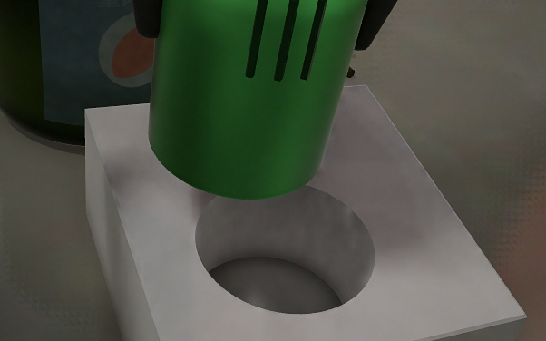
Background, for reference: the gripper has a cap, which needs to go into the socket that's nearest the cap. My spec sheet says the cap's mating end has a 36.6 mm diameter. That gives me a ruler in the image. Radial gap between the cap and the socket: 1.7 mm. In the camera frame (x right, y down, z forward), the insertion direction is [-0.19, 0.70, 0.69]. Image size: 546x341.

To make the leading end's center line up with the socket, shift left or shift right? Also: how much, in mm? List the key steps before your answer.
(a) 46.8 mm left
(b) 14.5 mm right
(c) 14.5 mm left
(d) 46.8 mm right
Leading end at [237, 139], socket at [286, 241]
Gap along the axis ≈ 19.4 mm
Pushed straight in, it lands at [226, 205]
Its miss has a component of 65.6 px left
Scale that way ≈ 4.51 px/mm
Offset = 65.6 / 4.51 = 14.5 mm
So: b
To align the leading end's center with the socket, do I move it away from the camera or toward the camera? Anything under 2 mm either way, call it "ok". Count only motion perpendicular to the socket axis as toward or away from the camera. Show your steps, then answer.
Leading end at [237, 139], socket at [286, 241]
Gap along the axis ≈ 19.4 mm
Pushed straight in, it lands at [226, 205]
Its miss has a component of 23.7 px away from the camera
Scale that way ≈ 3.17 px/mm
Offset = 23.7 / 3.17 = 7.5 mm
So: toward
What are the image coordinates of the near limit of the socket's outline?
[275, 311]
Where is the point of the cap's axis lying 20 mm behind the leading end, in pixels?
[251, 59]
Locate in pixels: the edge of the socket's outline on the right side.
[375, 259]
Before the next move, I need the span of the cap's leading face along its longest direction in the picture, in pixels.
177
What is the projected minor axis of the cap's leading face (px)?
112
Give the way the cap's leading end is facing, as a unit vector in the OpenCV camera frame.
[-0.20, 0.70, 0.69]
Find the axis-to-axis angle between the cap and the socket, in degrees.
1
